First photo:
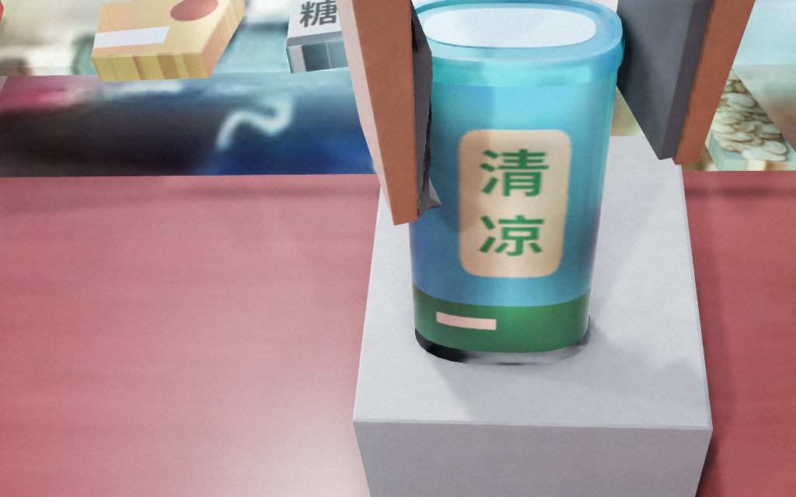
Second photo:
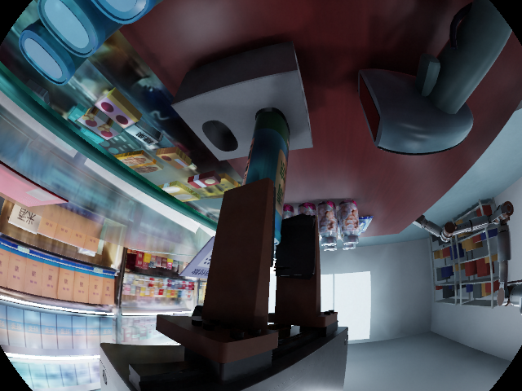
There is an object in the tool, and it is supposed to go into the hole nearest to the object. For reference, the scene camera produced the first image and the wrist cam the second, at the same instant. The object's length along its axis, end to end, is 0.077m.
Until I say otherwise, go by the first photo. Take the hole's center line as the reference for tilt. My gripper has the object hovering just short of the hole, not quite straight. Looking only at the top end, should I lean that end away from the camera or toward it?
Toward the camera.
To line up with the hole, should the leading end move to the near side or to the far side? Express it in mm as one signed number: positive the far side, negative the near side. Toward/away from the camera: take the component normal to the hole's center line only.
0.1
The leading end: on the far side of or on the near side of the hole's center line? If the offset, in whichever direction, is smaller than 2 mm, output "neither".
neither
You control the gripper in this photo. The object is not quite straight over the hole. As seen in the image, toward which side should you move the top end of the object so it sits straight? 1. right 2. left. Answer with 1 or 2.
2
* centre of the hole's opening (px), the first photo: [502, 324]
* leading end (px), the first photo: [500, 316]
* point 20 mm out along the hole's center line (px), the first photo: [500, 270]
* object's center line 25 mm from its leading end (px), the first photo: [502, 237]
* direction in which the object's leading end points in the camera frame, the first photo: [0.05, 0.70, 0.71]
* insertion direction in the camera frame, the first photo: [0.09, 0.63, 0.77]
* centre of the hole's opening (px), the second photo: [273, 127]
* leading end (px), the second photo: [273, 131]
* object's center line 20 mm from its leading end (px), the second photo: [270, 153]
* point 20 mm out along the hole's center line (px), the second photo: [273, 149]
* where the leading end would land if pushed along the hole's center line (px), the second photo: [273, 127]
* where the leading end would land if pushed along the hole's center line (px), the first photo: [500, 325]
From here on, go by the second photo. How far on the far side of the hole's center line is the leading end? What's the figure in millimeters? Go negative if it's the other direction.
0.3
